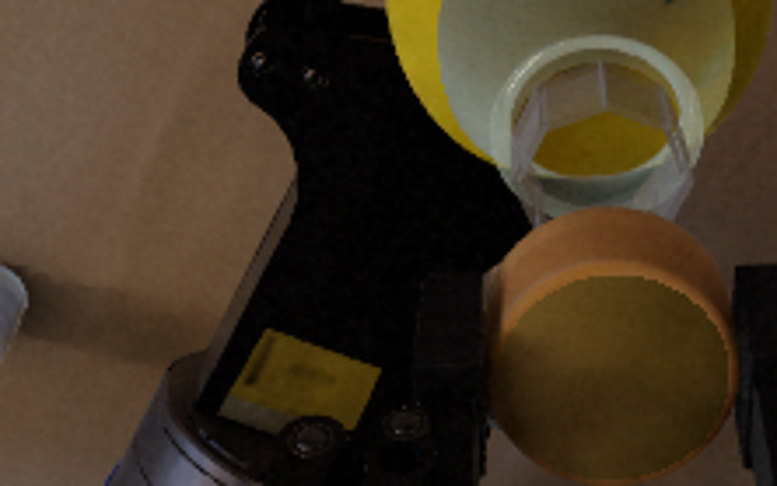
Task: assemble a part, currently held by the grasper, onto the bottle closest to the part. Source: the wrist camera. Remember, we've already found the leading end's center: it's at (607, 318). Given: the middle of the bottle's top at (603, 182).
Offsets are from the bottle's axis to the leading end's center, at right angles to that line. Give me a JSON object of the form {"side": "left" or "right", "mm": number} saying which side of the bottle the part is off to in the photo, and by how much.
{"side": "left", "mm": 1.8}
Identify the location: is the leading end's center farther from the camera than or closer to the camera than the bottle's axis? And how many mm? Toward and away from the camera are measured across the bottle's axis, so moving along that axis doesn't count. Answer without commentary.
farther, 4.0 mm
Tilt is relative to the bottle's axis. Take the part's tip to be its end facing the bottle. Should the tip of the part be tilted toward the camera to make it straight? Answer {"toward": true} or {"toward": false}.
{"toward": true}
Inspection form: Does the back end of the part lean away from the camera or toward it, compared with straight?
The back end leans 11° toward the camera.
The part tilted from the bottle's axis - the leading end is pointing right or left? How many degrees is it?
0 degrees
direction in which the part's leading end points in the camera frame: [-0.02, -0.34, 0.94]
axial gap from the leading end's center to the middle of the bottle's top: 26.3 mm
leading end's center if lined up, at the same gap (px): (617, 291)
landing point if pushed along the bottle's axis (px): (594, 207)
